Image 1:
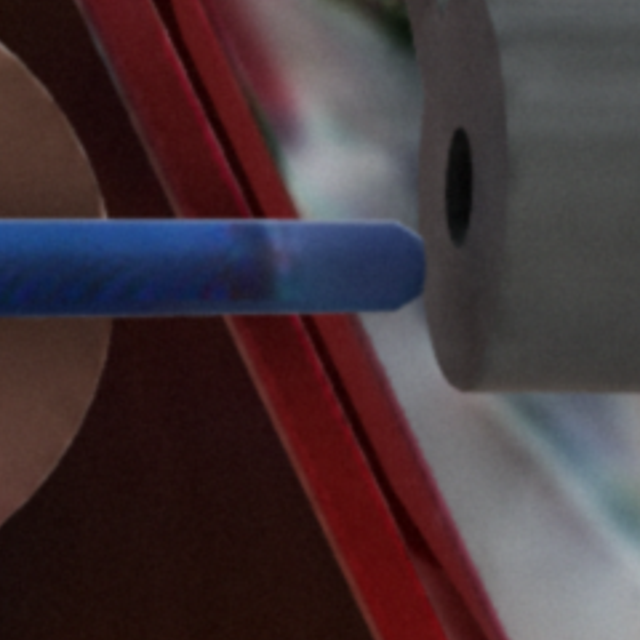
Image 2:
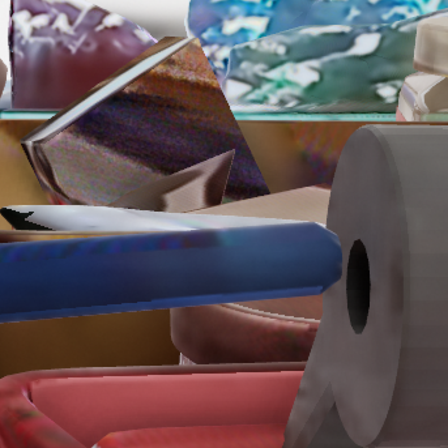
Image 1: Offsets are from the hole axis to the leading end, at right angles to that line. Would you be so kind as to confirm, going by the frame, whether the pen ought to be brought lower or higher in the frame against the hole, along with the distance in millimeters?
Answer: Higher, 7.0 mm

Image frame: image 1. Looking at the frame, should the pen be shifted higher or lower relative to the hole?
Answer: Higher

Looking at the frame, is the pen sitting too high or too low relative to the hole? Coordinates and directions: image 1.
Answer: Too low

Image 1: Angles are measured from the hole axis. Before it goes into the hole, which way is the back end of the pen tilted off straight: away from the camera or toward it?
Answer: The back end is tilted 5° away from the camera.

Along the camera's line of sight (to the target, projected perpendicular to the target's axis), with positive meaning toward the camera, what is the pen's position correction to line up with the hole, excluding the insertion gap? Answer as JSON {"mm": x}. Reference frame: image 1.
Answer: {"mm": -5.6}

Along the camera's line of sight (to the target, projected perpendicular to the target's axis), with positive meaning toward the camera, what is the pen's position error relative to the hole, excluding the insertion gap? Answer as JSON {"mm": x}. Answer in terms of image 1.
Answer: {"mm": 5.6}

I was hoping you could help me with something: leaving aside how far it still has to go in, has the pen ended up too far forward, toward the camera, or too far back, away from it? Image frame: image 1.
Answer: forward
